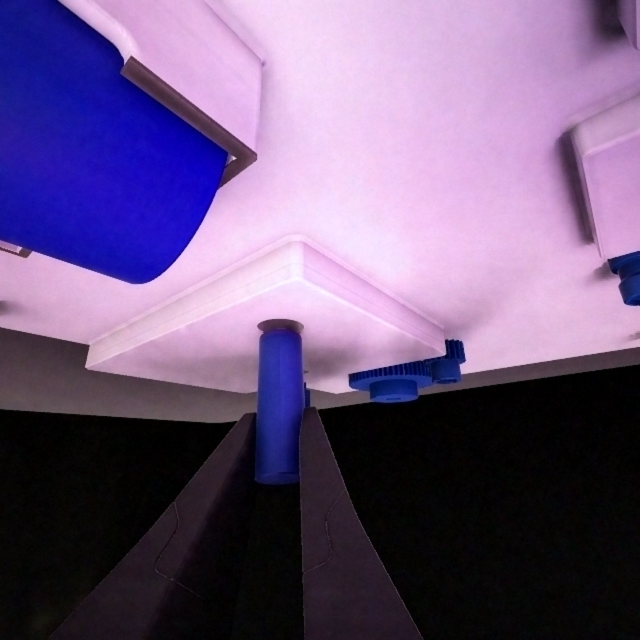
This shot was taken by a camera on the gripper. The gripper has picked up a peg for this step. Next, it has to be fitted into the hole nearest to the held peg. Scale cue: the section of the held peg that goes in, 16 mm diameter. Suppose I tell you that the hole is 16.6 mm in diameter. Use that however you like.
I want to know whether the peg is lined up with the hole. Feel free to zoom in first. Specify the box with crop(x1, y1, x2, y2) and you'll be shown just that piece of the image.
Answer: crop(170, 290, 380, 500)
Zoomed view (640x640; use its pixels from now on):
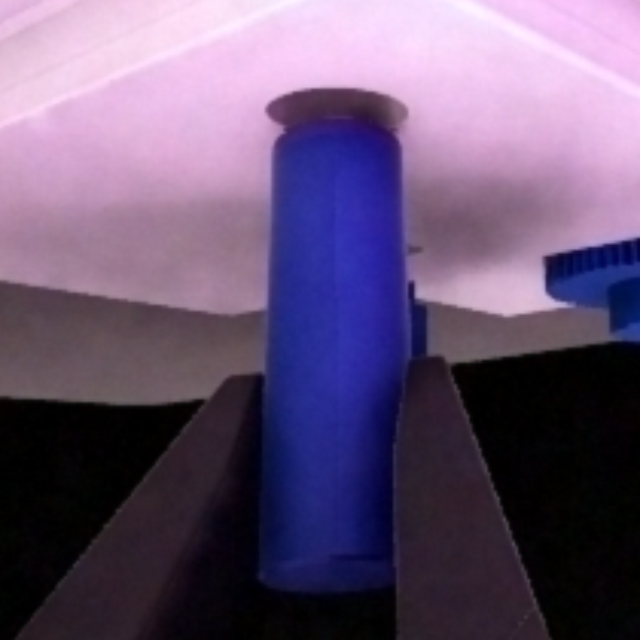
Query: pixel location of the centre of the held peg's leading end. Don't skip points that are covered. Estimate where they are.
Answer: (337, 149)
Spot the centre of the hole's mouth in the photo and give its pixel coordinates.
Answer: (337, 114)
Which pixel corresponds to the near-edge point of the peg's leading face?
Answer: (337, 114)
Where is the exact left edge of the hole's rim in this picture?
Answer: (266, 112)
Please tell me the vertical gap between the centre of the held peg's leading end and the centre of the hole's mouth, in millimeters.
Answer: 2.9 mm
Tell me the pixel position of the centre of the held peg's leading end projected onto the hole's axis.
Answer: (337, 136)
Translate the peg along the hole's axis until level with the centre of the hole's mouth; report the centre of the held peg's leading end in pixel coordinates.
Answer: (337, 127)
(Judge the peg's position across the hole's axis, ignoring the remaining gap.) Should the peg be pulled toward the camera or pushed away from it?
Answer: pulled
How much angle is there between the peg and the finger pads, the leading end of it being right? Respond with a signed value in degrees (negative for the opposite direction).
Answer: -1
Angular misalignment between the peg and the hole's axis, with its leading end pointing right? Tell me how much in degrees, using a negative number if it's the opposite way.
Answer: -1
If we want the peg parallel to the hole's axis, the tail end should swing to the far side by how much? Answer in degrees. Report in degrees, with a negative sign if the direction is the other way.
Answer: 13
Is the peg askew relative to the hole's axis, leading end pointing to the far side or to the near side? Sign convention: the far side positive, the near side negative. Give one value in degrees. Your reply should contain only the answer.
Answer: 13
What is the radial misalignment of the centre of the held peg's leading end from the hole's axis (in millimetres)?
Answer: 5.0 mm
